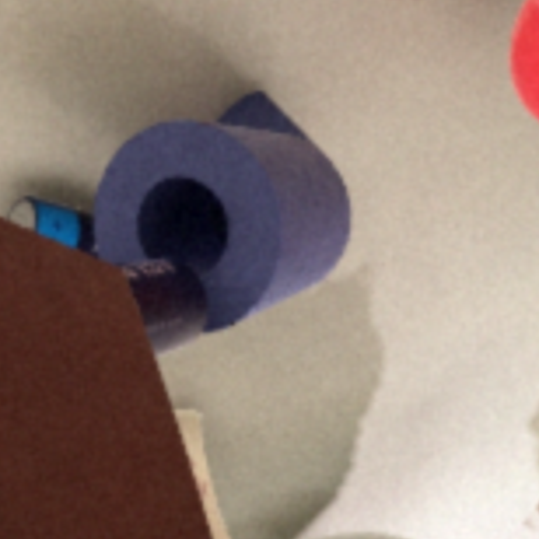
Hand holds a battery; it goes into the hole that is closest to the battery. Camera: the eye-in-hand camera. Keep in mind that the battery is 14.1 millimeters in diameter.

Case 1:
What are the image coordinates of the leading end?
[169, 304]

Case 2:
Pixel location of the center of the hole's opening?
[181, 228]

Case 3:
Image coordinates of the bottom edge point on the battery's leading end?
[179, 349]

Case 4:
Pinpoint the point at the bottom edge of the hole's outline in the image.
[194, 278]

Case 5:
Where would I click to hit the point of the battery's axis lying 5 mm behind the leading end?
[152, 307]

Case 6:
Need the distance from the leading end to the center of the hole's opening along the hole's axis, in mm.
7.3 mm

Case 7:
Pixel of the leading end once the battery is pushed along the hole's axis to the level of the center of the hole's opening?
[189, 296]

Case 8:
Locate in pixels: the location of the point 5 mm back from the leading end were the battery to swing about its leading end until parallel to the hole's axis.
[153, 309]

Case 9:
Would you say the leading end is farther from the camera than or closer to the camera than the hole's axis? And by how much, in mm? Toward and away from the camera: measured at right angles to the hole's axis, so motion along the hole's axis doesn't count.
Farther, 1.8 mm

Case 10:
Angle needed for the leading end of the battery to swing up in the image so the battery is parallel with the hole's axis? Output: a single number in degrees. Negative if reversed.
3.1
